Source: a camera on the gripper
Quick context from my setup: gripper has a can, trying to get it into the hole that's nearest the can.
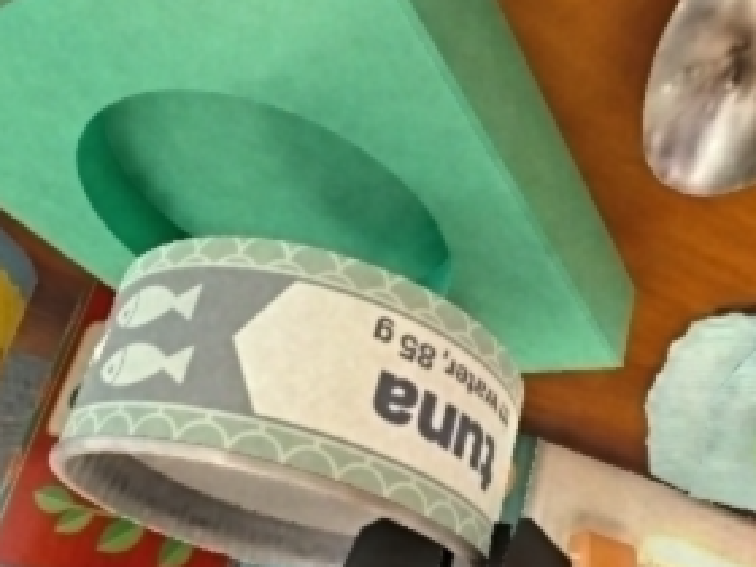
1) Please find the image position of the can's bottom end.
[323, 360]
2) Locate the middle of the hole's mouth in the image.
[267, 240]
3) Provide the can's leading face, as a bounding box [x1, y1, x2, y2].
[124, 233, 523, 442]
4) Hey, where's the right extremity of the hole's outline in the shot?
[441, 303]
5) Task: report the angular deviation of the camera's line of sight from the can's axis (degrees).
65.9
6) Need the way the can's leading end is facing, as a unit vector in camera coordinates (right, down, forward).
[0.23, -0.93, 0.29]
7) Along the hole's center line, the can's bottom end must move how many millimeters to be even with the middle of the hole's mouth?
22.7 mm
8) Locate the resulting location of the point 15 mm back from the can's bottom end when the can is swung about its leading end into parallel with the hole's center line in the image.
[298, 444]
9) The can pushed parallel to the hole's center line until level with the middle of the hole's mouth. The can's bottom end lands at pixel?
[358, 244]
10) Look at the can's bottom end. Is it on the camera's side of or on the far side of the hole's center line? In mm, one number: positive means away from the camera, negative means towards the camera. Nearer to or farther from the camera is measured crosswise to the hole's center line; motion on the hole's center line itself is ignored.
-8.9
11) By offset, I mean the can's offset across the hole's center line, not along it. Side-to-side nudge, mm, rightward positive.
-15.1 mm
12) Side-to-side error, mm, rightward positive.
15.1 mm
